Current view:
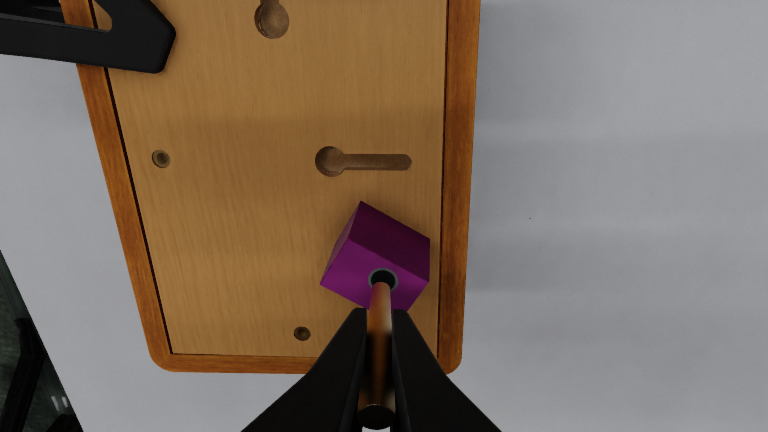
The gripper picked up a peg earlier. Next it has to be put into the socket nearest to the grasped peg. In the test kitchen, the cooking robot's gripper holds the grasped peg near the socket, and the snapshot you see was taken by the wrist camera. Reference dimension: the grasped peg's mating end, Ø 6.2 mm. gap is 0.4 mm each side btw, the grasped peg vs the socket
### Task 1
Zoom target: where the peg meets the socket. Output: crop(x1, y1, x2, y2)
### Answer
crop(300, 240, 450, 390)
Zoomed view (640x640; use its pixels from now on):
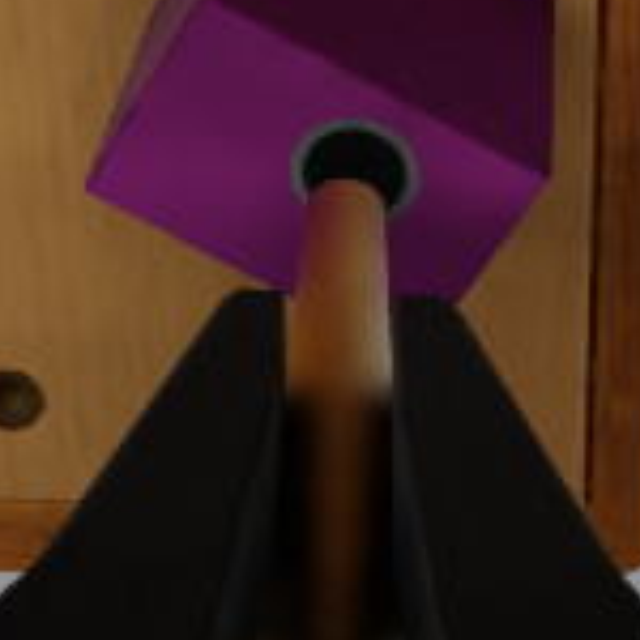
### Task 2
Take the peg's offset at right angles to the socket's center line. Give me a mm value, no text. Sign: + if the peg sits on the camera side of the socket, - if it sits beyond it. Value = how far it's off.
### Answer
0.7
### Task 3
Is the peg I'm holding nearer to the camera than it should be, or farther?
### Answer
It's nearer than it should be.
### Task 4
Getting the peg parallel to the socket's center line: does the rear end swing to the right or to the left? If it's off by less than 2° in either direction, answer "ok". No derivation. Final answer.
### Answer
left
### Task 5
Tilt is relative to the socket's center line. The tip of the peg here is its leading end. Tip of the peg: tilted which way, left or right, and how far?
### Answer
5° to the left
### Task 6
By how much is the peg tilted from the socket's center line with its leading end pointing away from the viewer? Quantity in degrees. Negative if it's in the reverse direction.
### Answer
-4
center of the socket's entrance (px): (354, 174)
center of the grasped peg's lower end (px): (344, 210)
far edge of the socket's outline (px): (347, 217)
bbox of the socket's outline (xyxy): [302, 128, 407, 218]
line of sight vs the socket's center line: 33°
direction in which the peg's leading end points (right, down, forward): [0.02, -0.49, 0.87]
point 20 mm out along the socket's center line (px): (322, 362)
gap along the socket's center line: 5.5 mm
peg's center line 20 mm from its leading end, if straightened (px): (309, 413)
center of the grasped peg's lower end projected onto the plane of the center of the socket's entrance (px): (353, 164)
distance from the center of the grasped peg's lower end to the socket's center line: 0.8 mm
